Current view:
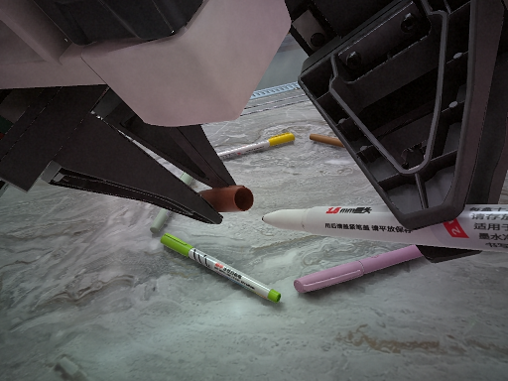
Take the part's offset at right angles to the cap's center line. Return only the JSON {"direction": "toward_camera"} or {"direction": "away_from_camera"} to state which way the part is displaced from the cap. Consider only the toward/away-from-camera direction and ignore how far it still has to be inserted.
{"direction": "away_from_camera"}
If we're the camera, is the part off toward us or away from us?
away from us
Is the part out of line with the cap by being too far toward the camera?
No
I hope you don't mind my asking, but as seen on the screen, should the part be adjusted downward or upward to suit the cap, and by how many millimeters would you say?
Upward, 8.5 mm
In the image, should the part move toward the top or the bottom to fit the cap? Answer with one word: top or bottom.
top
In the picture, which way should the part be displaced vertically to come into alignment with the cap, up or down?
Up
